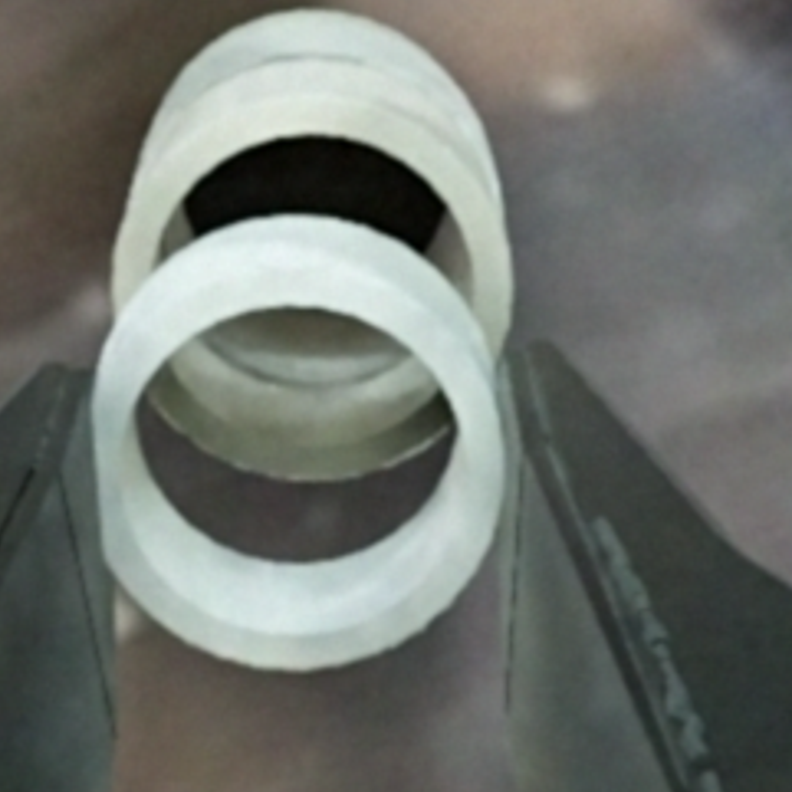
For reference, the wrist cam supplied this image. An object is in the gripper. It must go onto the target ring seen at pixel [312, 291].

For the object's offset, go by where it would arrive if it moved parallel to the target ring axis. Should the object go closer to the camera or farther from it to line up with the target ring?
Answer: Closer
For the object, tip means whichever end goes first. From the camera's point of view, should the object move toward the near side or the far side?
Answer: Toward the near side.
